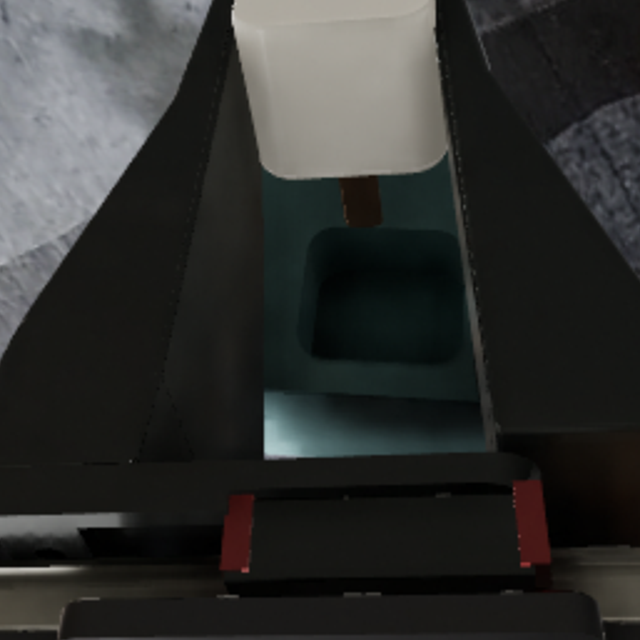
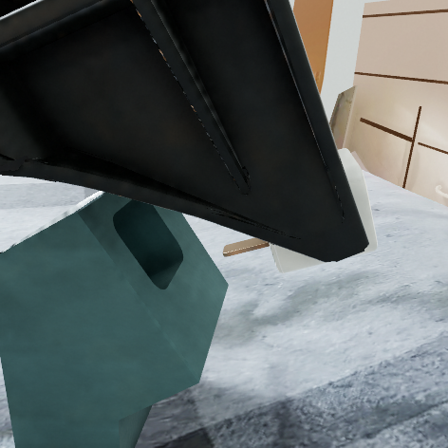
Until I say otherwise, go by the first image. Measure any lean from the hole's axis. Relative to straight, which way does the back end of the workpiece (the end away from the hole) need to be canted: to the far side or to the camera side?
Camera side
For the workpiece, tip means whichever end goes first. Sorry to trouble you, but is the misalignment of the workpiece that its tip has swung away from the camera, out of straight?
No
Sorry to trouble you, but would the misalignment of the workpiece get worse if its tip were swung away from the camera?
No
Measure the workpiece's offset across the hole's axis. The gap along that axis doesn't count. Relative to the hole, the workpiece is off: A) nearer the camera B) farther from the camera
B
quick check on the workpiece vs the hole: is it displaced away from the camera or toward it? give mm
away from the camera, 8.1 mm
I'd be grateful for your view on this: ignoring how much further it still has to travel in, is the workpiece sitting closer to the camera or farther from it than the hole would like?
farther
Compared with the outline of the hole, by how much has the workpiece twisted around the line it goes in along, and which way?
Anticlockwise, 4°.
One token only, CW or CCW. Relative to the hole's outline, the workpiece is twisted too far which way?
CCW
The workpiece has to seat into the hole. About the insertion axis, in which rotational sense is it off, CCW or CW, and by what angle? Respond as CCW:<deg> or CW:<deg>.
CCW:4
